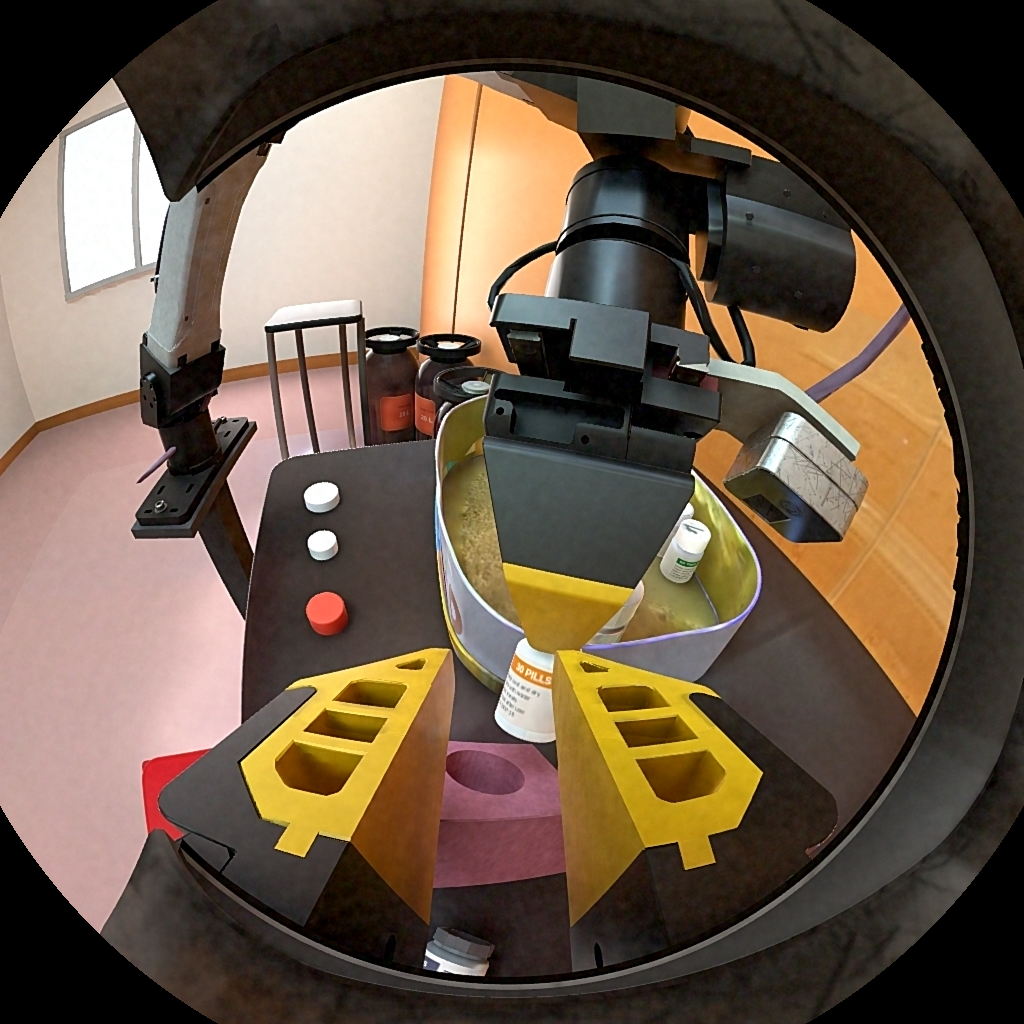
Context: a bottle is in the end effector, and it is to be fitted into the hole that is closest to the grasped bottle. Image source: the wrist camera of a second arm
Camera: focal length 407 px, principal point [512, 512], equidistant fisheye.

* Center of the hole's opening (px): [484, 770]
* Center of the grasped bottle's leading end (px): [526, 725]
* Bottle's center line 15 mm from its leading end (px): [539, 691]
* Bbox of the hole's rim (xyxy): [444, 750, 524, 794]
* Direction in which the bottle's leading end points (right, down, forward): [-0.29, 0.96, -0.03]
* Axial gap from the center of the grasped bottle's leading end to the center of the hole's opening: 20 mm
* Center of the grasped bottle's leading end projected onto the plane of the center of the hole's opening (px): [512, 769]
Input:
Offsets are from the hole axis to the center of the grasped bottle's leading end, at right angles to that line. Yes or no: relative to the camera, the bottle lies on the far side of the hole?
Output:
Yes
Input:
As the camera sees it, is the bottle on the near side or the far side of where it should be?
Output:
the far side
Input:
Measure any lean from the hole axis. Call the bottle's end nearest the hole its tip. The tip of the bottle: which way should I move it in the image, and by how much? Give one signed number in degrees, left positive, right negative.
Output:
-2°
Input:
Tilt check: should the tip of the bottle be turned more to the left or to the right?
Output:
right
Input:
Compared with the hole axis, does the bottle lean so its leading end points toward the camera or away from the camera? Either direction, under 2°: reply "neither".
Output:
Away
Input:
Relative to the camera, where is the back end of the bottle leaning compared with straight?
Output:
Toward the camera
